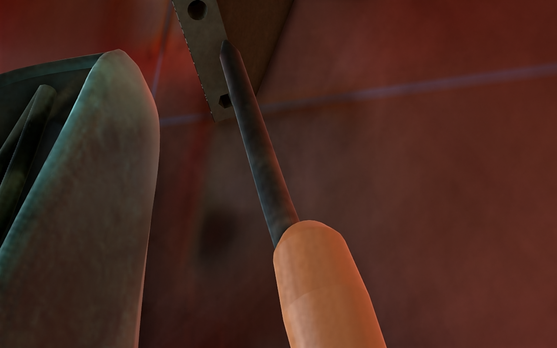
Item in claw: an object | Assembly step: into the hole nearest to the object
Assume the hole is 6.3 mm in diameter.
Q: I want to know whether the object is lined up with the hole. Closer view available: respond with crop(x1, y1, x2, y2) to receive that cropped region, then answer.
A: crop(130, 0, 280, 150)
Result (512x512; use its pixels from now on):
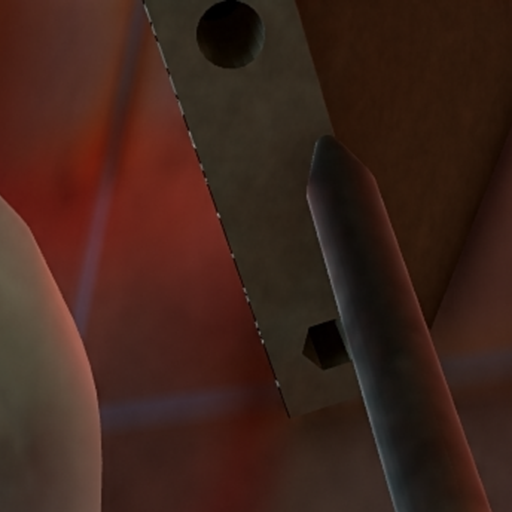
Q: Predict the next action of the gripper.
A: Tilt the object's tail end 5° right and 4° towards the camera, pivoting on its leading end. Move the object 3.6 mm left and 3.5 mm towards the camera. Then guide it straight in.
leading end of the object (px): [327, 145]
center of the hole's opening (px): [230, 35]
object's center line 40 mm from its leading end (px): [408, 428]
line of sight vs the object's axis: 27°
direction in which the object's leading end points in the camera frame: [-0.21, -0.66, 0.73]
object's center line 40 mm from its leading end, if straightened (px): [441, 375]
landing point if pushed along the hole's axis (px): [282, 53]
